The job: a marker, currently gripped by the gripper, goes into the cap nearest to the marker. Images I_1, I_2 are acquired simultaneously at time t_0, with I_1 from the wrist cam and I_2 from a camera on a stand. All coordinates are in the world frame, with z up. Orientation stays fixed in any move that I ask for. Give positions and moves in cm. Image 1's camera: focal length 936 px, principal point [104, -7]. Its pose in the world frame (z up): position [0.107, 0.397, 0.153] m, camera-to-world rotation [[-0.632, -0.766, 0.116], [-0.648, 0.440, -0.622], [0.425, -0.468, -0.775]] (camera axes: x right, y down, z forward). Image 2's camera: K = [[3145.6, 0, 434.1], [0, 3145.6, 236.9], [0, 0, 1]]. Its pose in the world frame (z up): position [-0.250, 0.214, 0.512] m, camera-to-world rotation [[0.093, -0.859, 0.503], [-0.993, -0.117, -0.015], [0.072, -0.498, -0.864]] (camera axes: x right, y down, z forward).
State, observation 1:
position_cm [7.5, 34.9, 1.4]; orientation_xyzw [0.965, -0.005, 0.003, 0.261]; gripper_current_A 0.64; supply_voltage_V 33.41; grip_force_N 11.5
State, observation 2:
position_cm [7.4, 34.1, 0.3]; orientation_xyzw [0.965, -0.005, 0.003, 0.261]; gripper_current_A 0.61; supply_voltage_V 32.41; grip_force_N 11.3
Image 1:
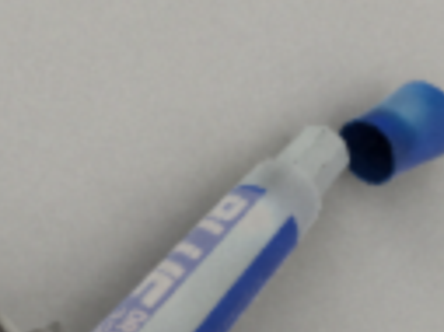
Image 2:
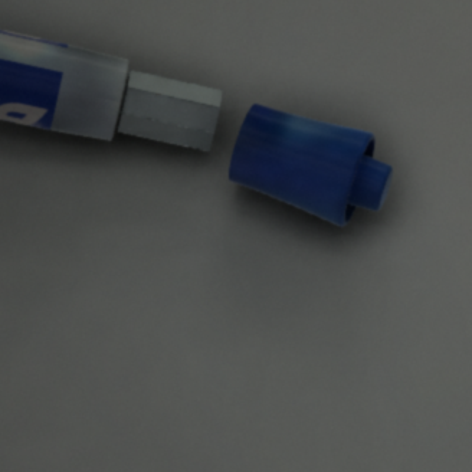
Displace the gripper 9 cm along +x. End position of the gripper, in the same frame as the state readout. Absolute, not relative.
[16.4, 34.1, 0.3]
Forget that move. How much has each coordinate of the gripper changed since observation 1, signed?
[-0.1, -0.8, -1.1]
